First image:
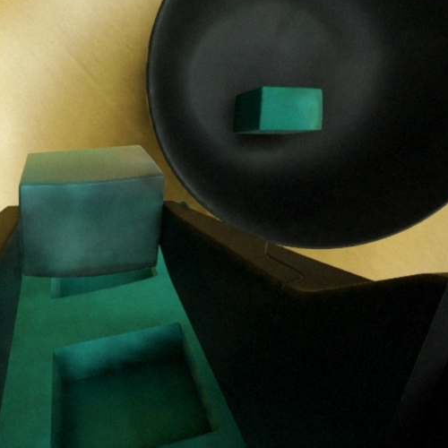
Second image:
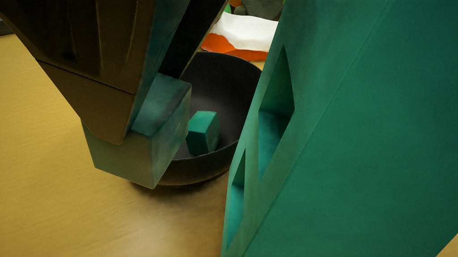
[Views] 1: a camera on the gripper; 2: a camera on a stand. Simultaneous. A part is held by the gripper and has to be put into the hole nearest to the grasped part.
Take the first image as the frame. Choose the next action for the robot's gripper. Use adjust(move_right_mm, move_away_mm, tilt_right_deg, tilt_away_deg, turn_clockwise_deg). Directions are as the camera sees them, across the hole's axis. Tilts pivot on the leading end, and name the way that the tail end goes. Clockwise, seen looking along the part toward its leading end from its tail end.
adjust(1.2, -22.0, -12, -2, 1)
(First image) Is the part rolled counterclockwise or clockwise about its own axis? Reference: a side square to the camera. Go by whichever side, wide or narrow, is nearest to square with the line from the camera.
counterclockwise
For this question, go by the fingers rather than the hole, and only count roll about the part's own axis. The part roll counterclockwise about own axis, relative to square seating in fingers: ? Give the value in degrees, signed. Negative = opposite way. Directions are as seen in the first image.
-1
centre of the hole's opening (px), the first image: (123, 383)
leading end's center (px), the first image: (86, 248)
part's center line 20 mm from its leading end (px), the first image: (85, 192)
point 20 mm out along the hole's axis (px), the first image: (111, 334)
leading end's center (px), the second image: (176, 135)
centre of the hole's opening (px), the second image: (271, 110)
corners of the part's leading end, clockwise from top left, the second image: (196, 81), (190, 134), (155, 193), (154, 136)
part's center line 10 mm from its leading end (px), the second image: (154, 128)
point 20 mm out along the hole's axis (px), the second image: (221, 99)
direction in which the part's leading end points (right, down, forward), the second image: [0.95, 0.30, -0.10]
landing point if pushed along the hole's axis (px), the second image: (256, 151)
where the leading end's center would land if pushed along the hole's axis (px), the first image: (106, 330)
